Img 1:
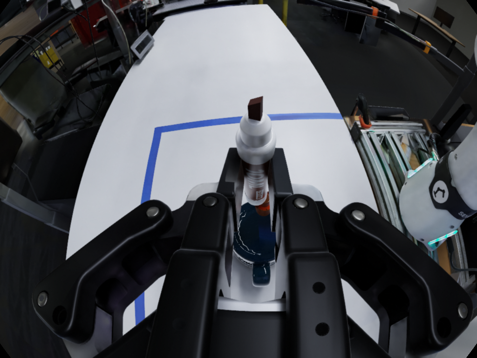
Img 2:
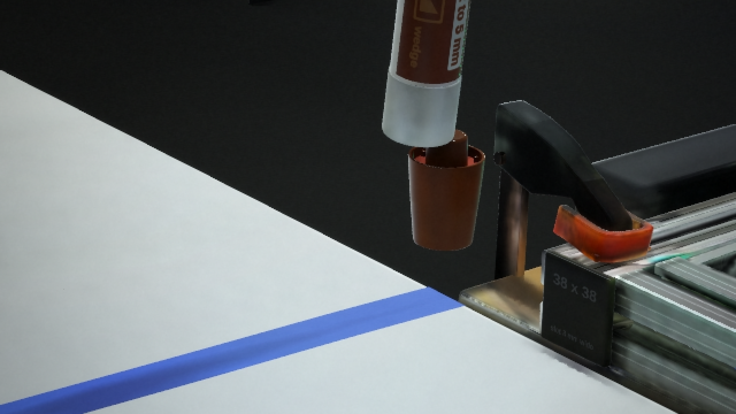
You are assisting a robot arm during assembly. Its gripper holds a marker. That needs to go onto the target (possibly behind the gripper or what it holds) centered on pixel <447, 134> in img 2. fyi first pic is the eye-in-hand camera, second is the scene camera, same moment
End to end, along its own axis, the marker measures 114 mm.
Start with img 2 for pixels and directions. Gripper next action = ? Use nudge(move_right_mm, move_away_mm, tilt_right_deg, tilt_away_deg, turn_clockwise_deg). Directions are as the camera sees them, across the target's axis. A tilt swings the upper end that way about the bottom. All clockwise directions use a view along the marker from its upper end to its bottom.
nudge(7.3, 2.5, -4, 6, 0)
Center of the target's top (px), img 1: (264, 198)
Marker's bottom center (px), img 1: (256, 195)
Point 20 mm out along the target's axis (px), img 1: (265, 188)
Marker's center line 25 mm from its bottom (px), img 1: (256, 186)
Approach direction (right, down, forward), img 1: [0.08, 0.46, 0.89]
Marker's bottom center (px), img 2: (417, 131)
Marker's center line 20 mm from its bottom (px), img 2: (427, 57)
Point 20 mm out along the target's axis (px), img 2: (451, 56)
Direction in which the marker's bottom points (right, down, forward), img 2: [-0.10, 0.89, 0.45]
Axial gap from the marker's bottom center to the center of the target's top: 1 mm
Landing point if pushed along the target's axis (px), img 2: (417, 136)
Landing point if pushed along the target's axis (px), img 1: (256, 195)
